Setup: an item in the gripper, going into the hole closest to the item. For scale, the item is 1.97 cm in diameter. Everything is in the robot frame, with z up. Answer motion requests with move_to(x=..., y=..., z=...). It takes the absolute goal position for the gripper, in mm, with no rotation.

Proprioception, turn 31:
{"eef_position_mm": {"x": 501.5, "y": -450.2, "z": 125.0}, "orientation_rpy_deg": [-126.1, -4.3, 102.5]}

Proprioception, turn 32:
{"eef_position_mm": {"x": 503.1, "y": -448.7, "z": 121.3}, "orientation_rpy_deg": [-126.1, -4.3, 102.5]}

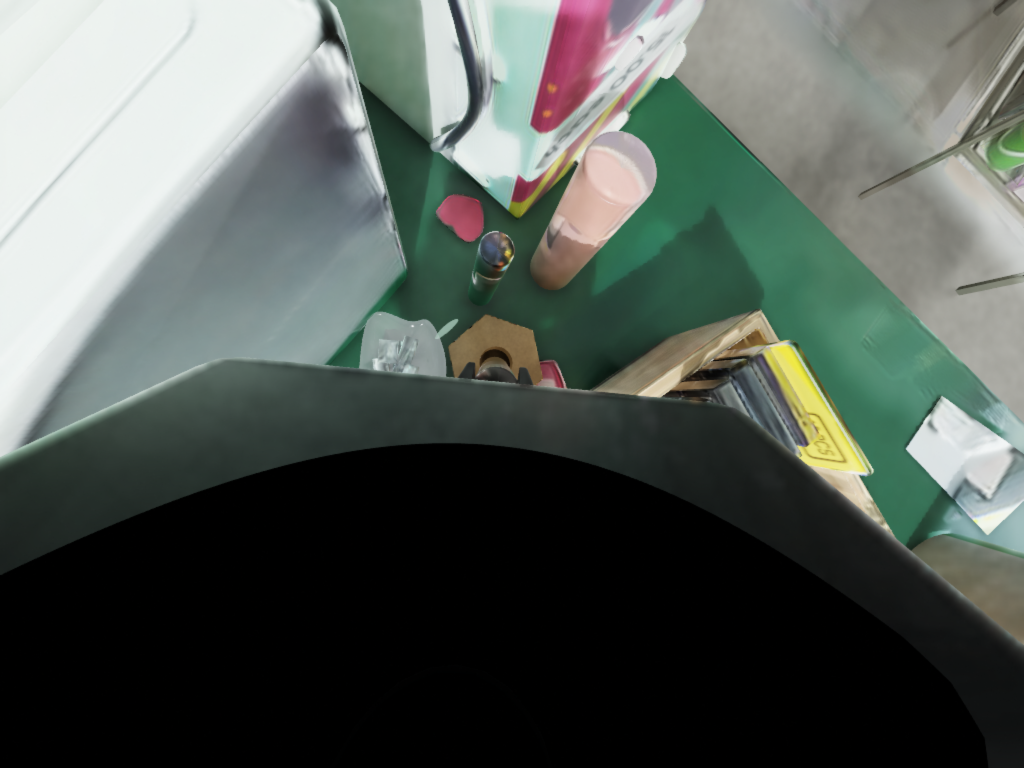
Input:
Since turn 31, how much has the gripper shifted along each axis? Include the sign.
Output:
{"x": 1.6, "y": 1.5, "z": -3.7}

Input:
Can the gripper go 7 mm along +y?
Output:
move_to(x=503.1, y=-441.7, z=121.3)

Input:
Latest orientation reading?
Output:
[-126.1, -4.3, 102.5]
